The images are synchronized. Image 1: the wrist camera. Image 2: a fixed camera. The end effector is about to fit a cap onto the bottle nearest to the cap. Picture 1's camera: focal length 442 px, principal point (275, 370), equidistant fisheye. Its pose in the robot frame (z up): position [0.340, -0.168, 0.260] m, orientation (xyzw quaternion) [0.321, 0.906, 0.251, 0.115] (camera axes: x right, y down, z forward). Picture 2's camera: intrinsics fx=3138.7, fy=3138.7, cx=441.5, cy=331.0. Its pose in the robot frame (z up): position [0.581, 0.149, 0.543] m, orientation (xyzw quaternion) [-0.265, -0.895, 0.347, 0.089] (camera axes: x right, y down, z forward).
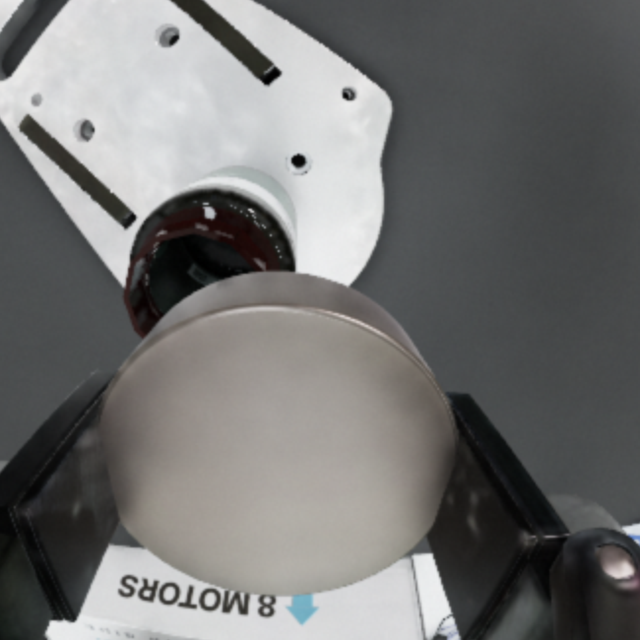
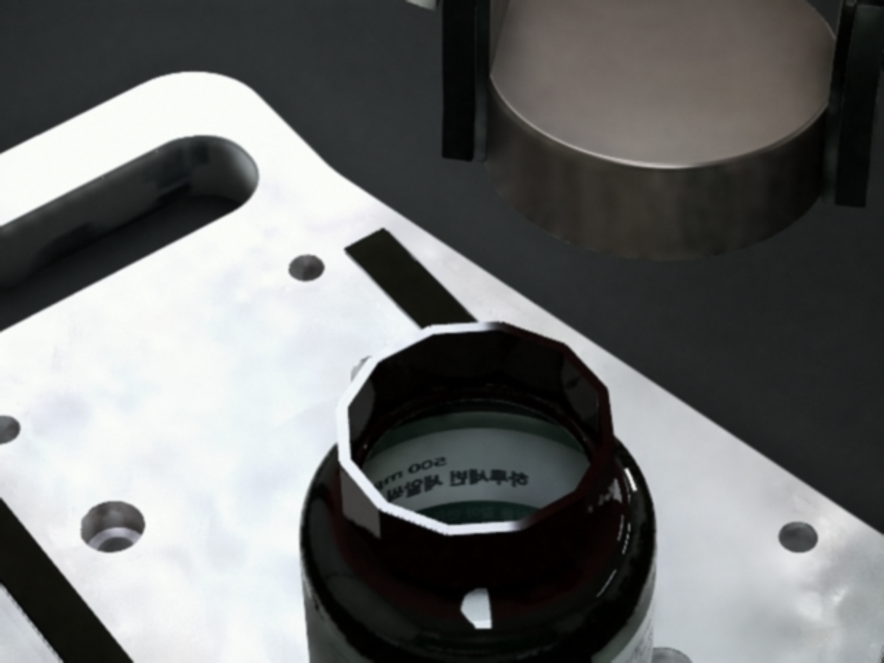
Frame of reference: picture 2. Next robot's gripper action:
Tilt the cap's back end 6° nearer to the camera, pivoting on its leading end. Move the cap 29.4 mm to the left and 1.9 mm nearer to the camera. Then slide it straight on.
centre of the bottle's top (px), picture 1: (194, 301)
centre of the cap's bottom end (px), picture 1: (278, 422)
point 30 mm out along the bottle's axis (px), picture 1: (170, 348)
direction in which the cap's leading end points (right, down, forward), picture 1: [0.04, -0.43, 0.90]
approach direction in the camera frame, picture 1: [0.05, -0.53, 0.85]
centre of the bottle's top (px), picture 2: (474, 424)
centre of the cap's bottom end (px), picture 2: (656, 147)
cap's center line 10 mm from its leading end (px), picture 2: (659, 96)
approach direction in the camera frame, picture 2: [0.02, 0.67, 0.74]
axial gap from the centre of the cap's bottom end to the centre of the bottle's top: 64.7 mm
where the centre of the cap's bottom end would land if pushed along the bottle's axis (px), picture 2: (646, 417)
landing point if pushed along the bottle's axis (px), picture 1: (286, 288)
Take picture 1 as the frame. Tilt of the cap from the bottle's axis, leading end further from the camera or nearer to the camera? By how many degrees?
6° further
